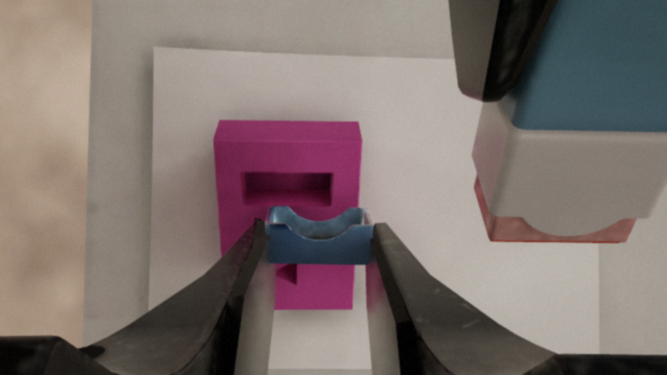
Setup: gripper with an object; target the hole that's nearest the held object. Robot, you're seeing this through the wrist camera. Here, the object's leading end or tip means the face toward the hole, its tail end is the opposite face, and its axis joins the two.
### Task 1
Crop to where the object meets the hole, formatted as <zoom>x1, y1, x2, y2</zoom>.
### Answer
<zoom>170, 80, 430, 340</zoom>
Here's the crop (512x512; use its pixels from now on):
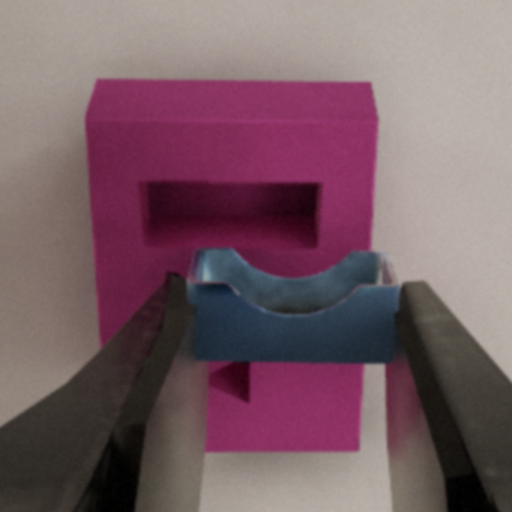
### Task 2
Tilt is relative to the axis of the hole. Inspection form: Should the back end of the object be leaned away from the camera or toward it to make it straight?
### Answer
The back end should be leaned 16° away from the camera.
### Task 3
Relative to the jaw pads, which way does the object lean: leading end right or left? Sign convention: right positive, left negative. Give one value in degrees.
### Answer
-1
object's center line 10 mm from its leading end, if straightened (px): (293, 331)
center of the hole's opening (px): (231, 215)
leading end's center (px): (291, 285)
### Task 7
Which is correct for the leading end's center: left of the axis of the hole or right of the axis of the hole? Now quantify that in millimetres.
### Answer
7.7 mm right
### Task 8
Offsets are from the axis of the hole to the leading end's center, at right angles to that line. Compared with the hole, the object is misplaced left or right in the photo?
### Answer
Right
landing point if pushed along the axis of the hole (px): (288, 213)
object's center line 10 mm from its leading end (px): (292, 309)
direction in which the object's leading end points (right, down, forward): [-0.04, -0.22, 0.97]
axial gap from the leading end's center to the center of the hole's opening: 18.1 mm
